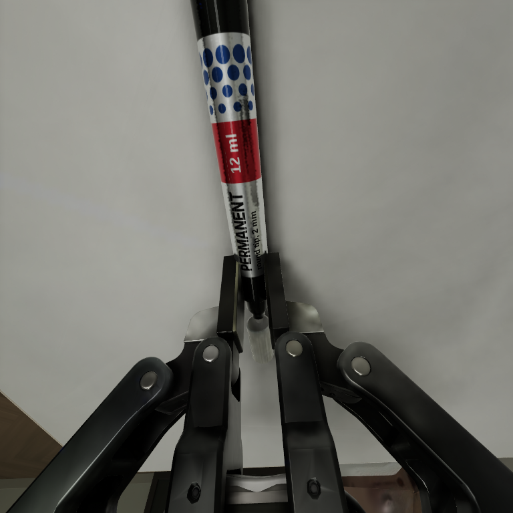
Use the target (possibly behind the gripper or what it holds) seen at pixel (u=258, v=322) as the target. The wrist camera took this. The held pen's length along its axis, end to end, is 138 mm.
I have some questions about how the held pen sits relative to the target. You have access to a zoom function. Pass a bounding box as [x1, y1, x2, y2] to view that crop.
[200, 270, 300, 370]
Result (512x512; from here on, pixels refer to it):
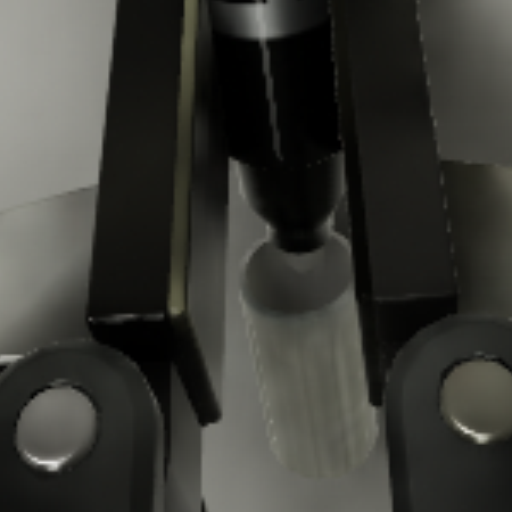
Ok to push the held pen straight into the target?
Yes. It's lined up and straight, so push it straight in.
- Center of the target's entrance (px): [299, 270]
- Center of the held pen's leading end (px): [305, 270]
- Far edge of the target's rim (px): [293, 230]
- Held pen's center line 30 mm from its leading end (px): [277, 45]
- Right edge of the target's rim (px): [352, 261]
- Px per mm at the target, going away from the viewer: 7.1
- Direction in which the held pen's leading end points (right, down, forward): [0.10, 0.85, 0.52]
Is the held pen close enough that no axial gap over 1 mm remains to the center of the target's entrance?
Yes
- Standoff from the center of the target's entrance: 0.1 mm
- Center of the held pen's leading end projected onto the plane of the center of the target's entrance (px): [305, 271]
